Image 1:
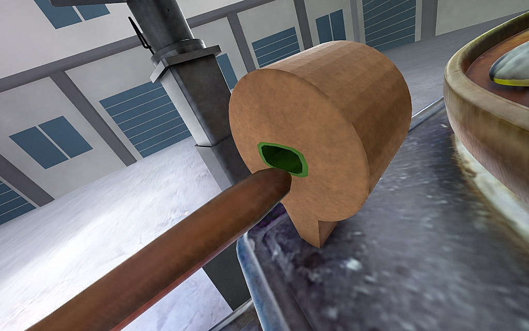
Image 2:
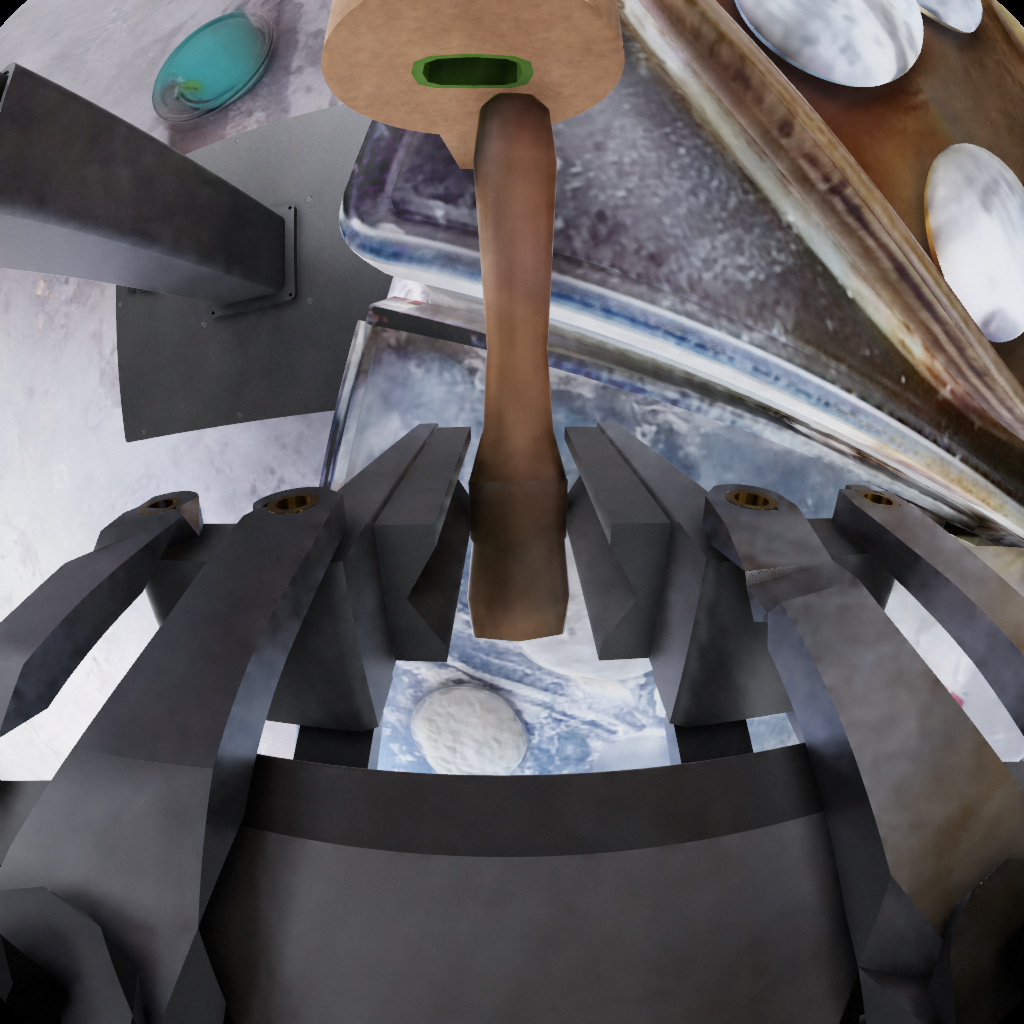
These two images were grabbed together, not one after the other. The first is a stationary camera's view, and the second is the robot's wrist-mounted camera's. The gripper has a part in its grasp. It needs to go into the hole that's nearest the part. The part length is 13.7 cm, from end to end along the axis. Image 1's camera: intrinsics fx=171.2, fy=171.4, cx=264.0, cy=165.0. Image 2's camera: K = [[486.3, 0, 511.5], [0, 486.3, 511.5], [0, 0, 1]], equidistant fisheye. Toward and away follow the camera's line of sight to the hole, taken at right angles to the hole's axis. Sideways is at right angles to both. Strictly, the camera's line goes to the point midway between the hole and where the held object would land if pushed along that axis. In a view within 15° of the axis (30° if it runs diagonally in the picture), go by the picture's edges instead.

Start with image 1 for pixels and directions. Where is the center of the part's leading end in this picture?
x=283, y=172

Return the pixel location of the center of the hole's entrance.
x=280, y=159

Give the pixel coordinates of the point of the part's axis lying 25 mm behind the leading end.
x=232, y=210

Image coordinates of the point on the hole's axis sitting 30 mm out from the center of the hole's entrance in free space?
x=231, y=199

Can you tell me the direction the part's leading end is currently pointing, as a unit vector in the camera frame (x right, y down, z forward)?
[0.72, -0.47, 0.51]

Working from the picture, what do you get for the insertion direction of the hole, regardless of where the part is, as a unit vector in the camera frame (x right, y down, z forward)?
[0.69, -0.55, 0.47]

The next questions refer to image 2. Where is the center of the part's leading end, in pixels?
x=514, y=95

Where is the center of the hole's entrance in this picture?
x=472, y=71

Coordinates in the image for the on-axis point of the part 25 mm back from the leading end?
x=515, y=172

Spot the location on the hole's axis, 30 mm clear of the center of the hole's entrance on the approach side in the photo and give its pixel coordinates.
x=471, y=163

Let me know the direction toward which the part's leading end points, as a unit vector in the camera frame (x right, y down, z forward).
[-0.01, -0.99, -0.17]

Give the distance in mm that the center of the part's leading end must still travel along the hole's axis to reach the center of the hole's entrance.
9.5 mm

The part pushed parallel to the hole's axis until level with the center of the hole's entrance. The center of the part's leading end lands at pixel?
x=514, y=69

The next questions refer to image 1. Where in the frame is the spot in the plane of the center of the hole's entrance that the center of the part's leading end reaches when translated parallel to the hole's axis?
x=297, y=160

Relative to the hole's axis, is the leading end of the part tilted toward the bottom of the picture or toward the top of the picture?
down

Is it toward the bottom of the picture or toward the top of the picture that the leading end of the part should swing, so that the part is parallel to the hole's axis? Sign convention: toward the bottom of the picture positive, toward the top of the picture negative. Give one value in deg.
-4

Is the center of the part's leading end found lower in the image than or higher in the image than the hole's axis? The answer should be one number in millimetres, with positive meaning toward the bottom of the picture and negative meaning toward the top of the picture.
5.4

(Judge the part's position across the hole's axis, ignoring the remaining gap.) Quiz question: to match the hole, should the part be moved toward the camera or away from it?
Away from it

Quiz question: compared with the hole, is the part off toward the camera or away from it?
Toward it

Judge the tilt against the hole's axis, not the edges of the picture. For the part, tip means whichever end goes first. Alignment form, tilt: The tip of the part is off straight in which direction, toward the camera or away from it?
The tip is off straight by 3° away from the camera.

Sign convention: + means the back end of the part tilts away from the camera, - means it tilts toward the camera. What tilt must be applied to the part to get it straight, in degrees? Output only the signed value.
+3
